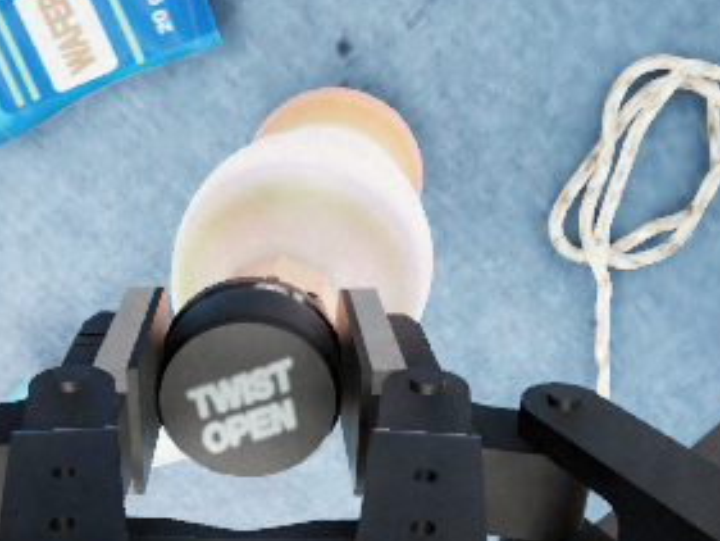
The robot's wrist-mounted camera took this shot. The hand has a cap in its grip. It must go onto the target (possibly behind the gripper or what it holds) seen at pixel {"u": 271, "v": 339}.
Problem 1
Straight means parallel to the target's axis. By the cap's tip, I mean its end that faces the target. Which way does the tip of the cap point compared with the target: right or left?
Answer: Left
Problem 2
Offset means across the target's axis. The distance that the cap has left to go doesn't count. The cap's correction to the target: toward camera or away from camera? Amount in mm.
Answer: Away from camera, 1.6 mm.
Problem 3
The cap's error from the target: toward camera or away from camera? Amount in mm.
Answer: Toward camera, 1.6 mm.
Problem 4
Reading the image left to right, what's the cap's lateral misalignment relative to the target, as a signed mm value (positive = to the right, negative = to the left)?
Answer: -2.2 mm
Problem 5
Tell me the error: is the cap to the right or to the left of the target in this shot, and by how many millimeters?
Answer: To the left, 2.2 millimeters
